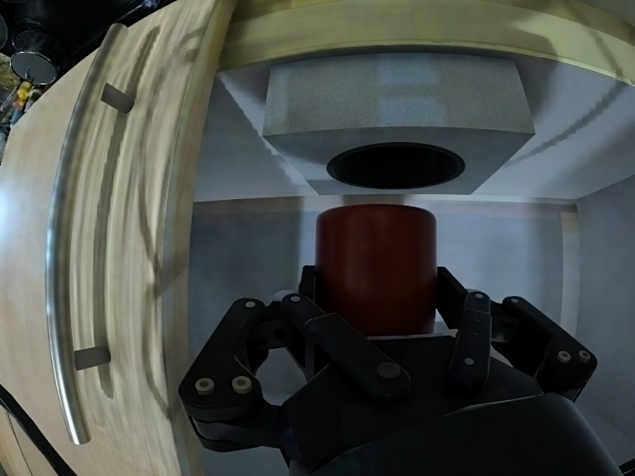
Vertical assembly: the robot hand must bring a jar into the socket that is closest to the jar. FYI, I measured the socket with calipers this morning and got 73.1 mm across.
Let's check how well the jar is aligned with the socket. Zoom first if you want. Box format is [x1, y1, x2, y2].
[210, 40, 540, 370]
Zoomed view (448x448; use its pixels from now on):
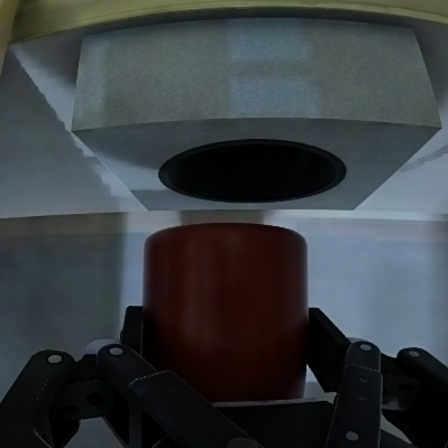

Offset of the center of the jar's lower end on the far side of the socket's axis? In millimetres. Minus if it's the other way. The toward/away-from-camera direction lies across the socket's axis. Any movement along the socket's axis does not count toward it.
+7

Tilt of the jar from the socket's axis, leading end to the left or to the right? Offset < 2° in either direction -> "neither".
neither

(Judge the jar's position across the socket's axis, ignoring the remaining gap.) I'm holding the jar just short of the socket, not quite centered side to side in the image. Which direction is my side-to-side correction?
Rightward.

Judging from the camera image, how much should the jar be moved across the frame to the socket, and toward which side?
13 mm toward the right
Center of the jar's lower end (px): (225, 237)
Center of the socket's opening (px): (252, 178)
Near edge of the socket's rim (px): (255, 143)
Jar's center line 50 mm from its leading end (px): (223, 352)
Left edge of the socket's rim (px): (169, 180)
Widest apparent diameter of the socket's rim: 168 px
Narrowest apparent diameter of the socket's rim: 57 px
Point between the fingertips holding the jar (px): (222, 320)
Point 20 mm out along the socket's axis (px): (254, 223)
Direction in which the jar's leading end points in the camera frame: [0.02, -1.00, 0.09]

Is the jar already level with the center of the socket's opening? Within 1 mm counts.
No
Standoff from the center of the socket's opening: 25 mm
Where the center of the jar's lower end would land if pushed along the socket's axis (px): (224, 183)
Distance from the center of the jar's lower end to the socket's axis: 14 mm
